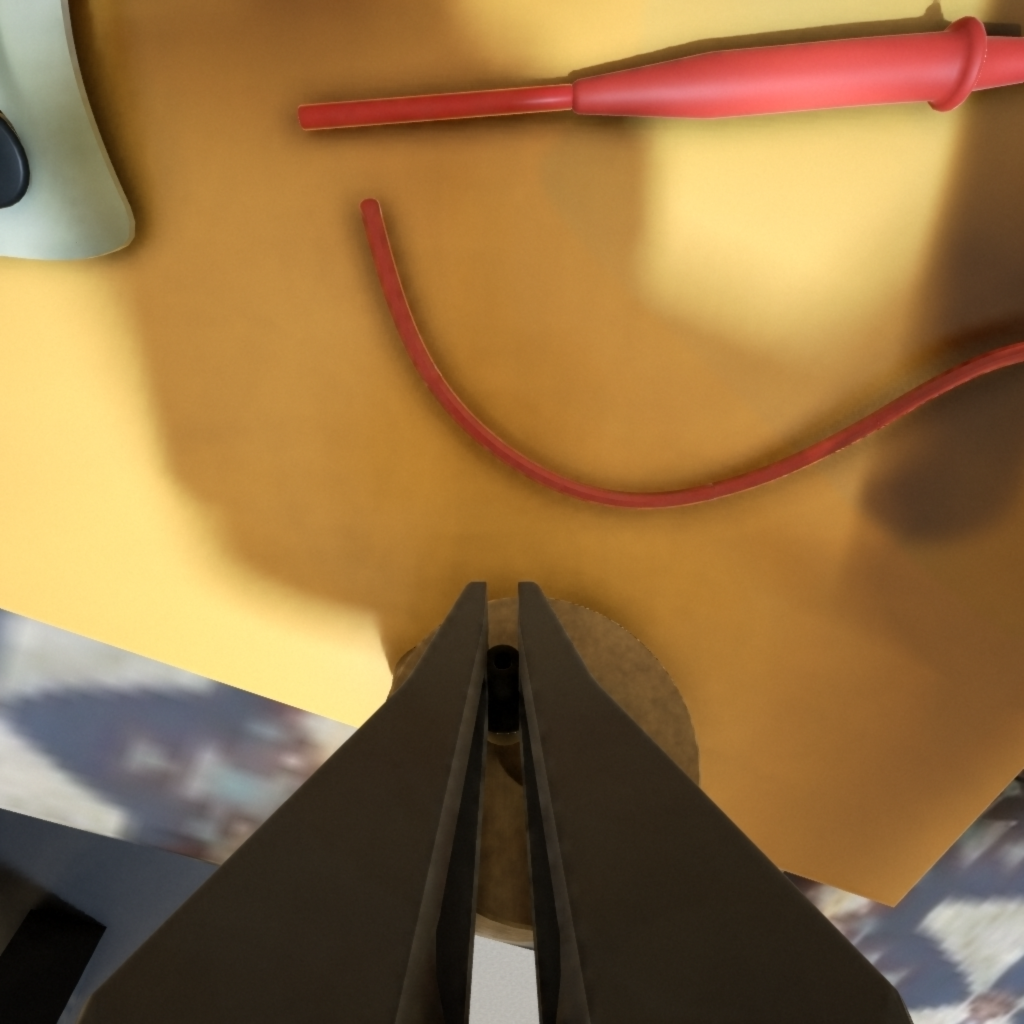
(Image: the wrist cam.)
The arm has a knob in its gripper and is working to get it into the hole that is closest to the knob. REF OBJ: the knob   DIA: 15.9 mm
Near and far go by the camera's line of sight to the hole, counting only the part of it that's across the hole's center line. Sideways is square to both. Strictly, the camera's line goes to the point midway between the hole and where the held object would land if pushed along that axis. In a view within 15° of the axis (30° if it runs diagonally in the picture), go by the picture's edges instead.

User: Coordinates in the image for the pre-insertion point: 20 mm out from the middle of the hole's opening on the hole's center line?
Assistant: (568, 699)
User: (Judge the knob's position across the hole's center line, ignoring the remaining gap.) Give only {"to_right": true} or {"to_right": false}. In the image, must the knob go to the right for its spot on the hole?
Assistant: {"to_right": true}
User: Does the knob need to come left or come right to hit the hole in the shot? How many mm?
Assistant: Right, 8.2 mm
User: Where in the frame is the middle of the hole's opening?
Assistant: (544, 737)
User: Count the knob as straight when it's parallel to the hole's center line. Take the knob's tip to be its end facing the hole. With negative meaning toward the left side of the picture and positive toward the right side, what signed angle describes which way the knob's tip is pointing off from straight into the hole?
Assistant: +12°
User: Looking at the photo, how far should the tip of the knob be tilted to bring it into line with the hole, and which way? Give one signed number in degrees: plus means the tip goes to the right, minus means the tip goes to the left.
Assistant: -12°
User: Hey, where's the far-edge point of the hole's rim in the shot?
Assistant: (566, 694)
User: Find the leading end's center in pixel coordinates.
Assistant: (504, 719)
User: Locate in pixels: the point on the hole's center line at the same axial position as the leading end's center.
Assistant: (548, 732)
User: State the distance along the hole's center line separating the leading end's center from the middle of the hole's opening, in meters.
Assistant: 0.0033
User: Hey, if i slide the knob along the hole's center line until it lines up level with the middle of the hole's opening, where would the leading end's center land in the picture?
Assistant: (501, 725)
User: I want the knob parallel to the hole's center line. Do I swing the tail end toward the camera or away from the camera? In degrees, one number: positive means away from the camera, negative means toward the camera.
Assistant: -2
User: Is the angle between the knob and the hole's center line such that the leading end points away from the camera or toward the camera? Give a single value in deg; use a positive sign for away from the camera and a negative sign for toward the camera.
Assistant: -2
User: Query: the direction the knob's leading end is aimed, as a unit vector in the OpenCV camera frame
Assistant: [0.01, 0.70, 0.72]
